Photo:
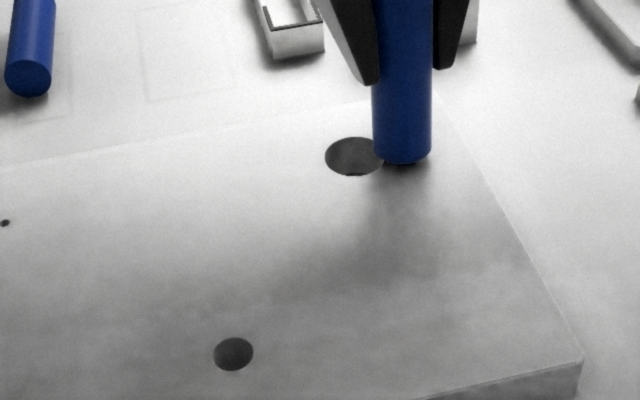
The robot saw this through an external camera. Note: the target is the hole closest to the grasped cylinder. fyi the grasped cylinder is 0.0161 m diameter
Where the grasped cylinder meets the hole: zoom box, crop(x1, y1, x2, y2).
crop(310, 0, 590, 280)
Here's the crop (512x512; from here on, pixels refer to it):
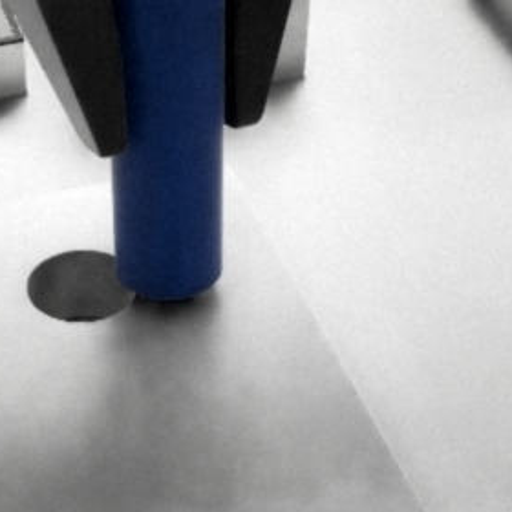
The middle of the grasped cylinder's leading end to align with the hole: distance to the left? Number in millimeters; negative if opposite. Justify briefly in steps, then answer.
Lower end at (168, 269), hole at (81, 285)
Gap along the axis ≈ 2.9 mm
Pushed straight in, it lands at (168, 284)
Its miss has a component of 86.8 px to the right
Scale that way ≈ 6.56 px/mm
Offset = 86.8 / 6.56 = 13.2 mm
Answer: 13.2
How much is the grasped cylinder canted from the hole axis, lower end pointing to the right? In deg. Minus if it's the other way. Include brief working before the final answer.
Lower end at (168, 269)
30 mm back along its center line: (165, 94)
If it were straight, that would be at (170, 103)
The difference has a component of 5.0 px to the left
At about 7.24 px/mm, that's 5.0 / 7.24 = 0.7 mm
Its rear end leans asin(0.7 / 30) = 1° that way, so its lower end points to the right
Answer: 1
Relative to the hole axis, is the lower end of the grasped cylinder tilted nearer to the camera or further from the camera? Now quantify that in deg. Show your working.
Lower end at (168, 269)
30 mm back along its center line: (165, 94)
If it were straight, that would be at (170, 103)
The difference has a component of 9.5 px further from the camera
At about 4.07 px/mm, that's 9.5 / 4.07 = 2.3 mm
Its rear end leans asin(2.3 / 30) = 4° that way, so its lower end points nearer to the camera
Answer: Nearer, 4°
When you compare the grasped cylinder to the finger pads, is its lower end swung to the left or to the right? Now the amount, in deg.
0°
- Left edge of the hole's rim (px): (26, 285)
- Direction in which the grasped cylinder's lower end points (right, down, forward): [0.08, 0.78, 0.63]
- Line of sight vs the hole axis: 50°
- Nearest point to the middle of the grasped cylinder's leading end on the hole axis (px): (81, 270)
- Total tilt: 5°
